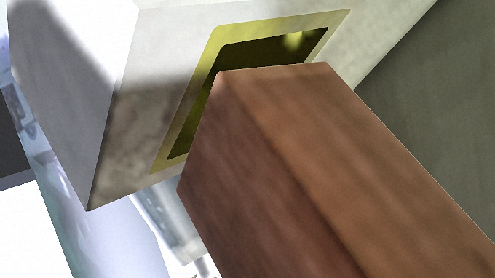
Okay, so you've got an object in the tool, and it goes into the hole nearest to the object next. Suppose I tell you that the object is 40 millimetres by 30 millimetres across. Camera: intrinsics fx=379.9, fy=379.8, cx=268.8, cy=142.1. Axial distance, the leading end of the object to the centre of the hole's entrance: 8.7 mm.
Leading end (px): (246, 127)
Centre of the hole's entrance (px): (243, 97)
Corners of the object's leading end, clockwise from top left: (216, 68), (325, 58), (264, 163), (173, 190)
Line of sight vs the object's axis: 61 deg
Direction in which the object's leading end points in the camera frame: [-0.53, -0.73, 0.43]
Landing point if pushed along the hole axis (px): (227, 100)
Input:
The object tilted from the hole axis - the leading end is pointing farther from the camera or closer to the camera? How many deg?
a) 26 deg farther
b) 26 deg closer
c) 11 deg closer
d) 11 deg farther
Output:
d
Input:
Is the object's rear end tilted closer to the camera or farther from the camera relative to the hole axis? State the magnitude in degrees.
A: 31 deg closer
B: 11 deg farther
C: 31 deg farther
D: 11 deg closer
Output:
D
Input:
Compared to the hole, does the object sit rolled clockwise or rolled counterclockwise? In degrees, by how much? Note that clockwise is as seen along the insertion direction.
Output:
1 deg clockwise
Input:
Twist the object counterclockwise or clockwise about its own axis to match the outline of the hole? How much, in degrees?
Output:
1 deg counterclockwise
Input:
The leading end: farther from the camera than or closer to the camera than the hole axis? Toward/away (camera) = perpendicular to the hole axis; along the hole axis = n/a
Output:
Closer
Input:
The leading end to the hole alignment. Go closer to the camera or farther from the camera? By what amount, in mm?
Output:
4.9 mm farther
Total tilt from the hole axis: 11 deg
